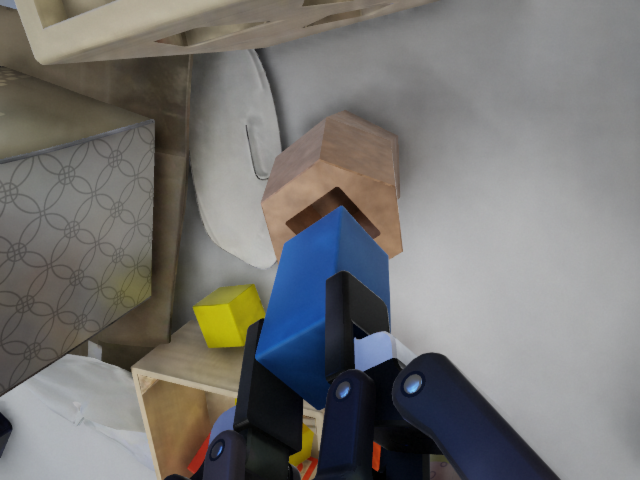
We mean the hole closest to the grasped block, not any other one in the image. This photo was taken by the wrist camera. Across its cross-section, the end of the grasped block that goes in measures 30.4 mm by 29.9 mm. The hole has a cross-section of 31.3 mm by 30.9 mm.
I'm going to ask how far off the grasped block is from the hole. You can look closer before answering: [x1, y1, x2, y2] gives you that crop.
[250, 110, 490, 350]
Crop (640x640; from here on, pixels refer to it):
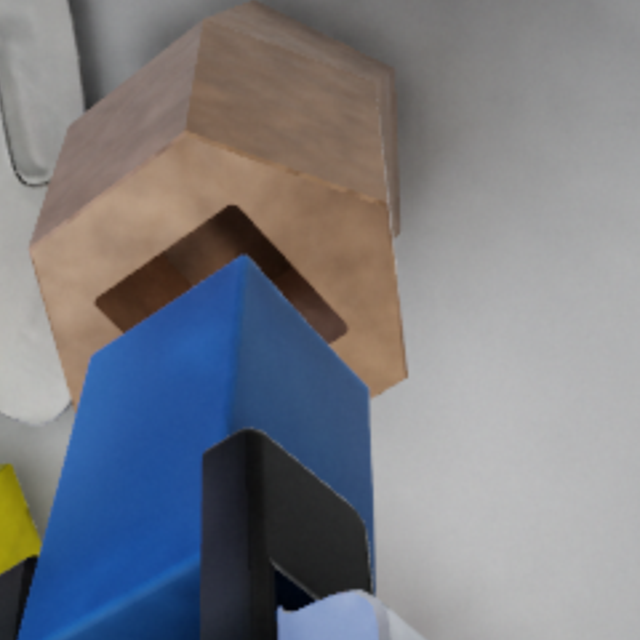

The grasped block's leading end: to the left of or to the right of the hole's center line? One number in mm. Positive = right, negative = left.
2

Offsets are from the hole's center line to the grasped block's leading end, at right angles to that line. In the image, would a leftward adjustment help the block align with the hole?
Yes

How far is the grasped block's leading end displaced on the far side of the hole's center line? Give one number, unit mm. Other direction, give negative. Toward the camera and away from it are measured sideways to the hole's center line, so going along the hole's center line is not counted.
-9

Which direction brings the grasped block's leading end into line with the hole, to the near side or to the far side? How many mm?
far side, 9 mm

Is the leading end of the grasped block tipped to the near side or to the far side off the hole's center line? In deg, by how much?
near side, 1 degree

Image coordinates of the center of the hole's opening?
(221, 316)

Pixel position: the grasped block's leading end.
(230, 372)

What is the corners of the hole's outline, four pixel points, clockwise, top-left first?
(91, 301), (233, 200), (352, 331), (211, 420)

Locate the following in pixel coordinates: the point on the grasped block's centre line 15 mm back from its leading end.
(224, 436)

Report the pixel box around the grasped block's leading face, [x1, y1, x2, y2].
[87, 249, 373, 481]

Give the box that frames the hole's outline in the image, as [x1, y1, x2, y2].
[91, 200, 352, 420]

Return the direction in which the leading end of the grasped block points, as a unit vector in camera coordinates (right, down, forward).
[0.08, -0.57, 0.82]

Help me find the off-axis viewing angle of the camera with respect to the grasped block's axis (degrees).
36 degrees

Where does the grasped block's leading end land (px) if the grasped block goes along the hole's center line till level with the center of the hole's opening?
(238, 271)
